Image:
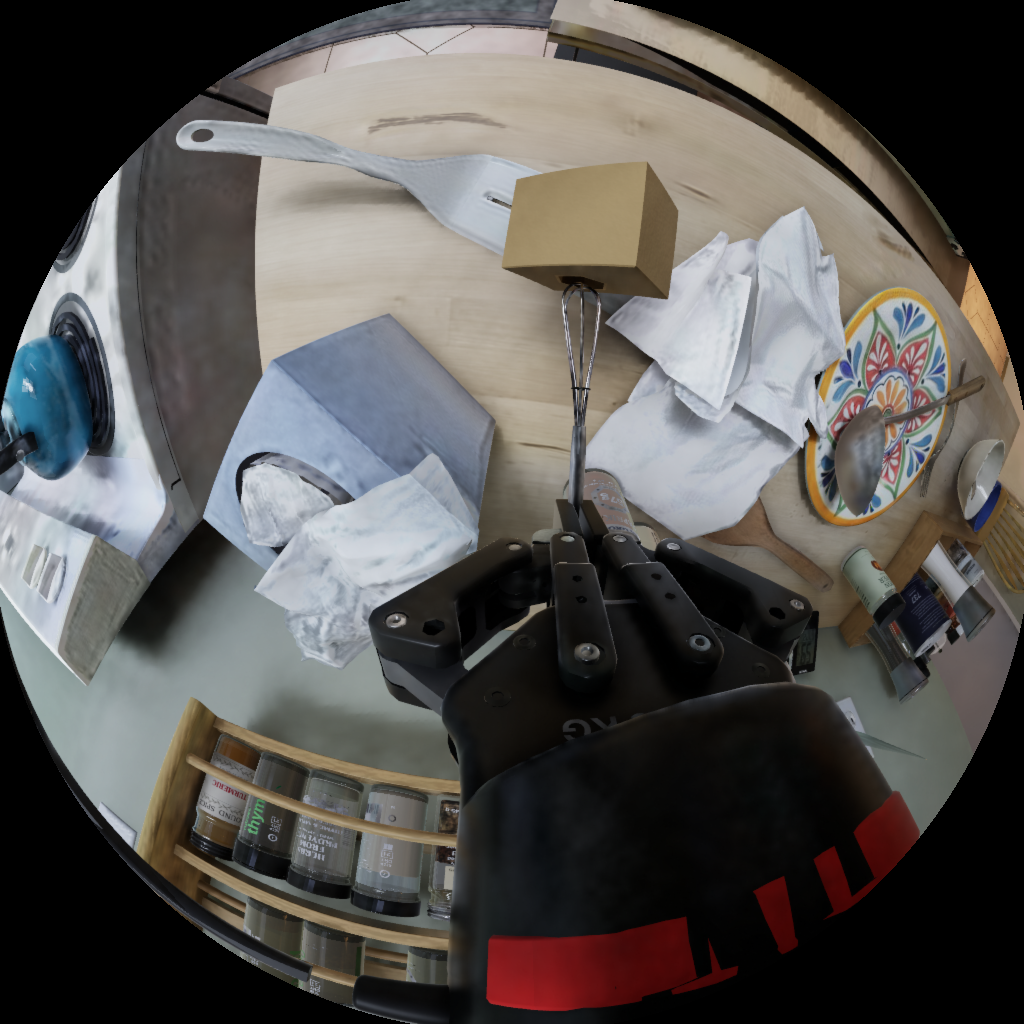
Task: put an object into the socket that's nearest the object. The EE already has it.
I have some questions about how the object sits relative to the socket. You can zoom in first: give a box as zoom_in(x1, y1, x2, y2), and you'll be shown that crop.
zoom_in(460, 240, 680, 460)
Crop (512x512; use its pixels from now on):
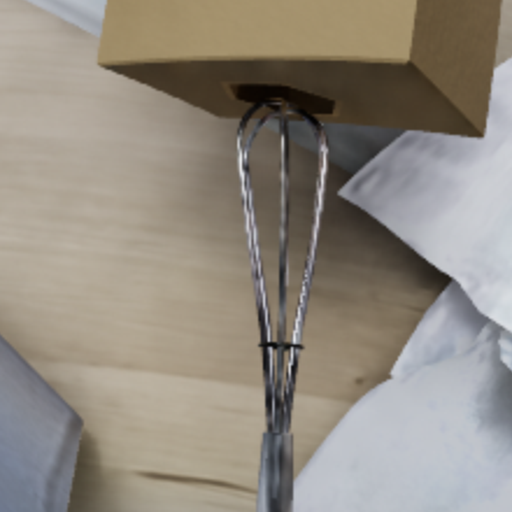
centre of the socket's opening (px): [283, 99]
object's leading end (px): [283, 98]
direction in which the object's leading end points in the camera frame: [0.02, -0.96, -0.27]
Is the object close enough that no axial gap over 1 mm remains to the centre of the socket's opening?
yes
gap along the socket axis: 0.6 mm
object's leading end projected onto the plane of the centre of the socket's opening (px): [283, 96]
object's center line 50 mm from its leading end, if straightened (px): [242, 349]
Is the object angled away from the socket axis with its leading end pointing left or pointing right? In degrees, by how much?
left, 7.8°
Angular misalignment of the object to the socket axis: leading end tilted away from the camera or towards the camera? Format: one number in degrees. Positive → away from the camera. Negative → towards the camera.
7.4
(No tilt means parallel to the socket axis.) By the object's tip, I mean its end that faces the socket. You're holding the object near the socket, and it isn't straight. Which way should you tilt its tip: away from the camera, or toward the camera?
toward
